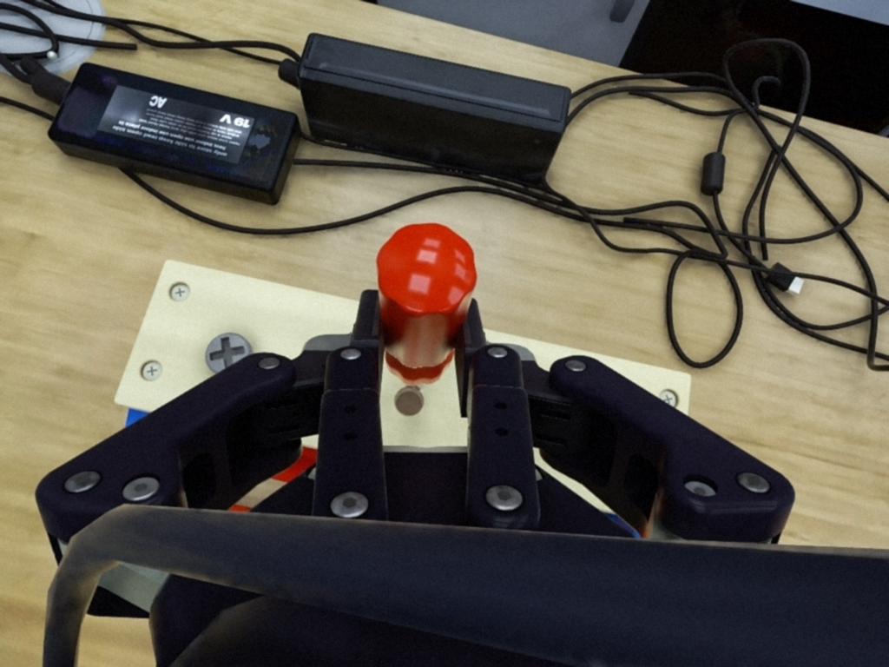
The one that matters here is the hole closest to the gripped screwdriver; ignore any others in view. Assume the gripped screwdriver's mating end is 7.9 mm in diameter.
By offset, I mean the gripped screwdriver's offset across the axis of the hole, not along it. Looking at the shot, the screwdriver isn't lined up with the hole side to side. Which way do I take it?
Left
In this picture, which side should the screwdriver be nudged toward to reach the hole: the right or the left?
It should be nudged toward the left.
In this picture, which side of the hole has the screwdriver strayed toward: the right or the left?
It has strayed toward the right.
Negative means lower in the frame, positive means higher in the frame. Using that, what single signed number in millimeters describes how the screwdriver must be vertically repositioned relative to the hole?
-7.1 mm
